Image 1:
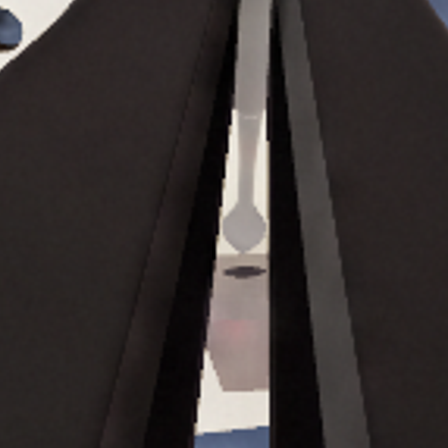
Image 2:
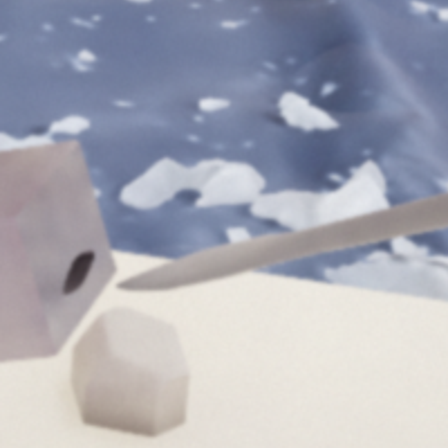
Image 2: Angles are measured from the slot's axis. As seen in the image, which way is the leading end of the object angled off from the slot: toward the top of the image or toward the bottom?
bottom
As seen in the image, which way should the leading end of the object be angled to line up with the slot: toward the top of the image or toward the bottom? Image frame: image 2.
top
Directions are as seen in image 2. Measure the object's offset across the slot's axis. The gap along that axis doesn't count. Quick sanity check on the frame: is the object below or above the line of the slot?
Below
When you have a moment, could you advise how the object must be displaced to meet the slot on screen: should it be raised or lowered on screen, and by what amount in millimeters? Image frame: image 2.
Raised, 2 mm
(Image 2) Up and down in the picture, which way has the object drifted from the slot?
Down
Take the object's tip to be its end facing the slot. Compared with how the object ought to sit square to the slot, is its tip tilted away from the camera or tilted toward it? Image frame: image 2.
Away from the camera
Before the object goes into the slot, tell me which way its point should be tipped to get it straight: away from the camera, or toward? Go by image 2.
Toward
